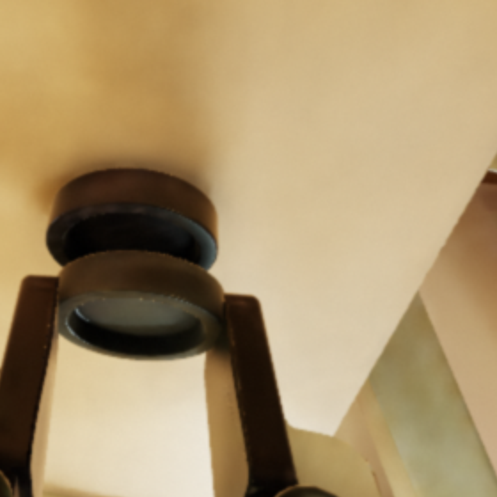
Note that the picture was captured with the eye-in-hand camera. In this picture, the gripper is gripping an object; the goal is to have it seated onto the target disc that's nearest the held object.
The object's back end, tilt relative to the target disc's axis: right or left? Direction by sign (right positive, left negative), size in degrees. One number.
-1
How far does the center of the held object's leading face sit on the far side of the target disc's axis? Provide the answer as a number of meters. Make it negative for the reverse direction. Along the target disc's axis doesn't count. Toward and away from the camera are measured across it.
0.006
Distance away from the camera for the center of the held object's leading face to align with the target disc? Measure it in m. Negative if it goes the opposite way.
-0.006
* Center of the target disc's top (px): (130, 251)
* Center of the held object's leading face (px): (139, 292)
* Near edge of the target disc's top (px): (133, 201)
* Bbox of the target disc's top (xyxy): [44, 201, 217, 291]
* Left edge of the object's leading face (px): (55, 283)
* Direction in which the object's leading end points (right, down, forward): [0.11, -0.82, 0.57]
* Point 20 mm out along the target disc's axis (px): (121, 356)
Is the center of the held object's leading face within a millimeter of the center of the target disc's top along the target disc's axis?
No
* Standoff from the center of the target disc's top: 0.005 m
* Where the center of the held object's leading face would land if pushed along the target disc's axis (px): (140, 269)
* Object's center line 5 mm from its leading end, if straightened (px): (137, 316)
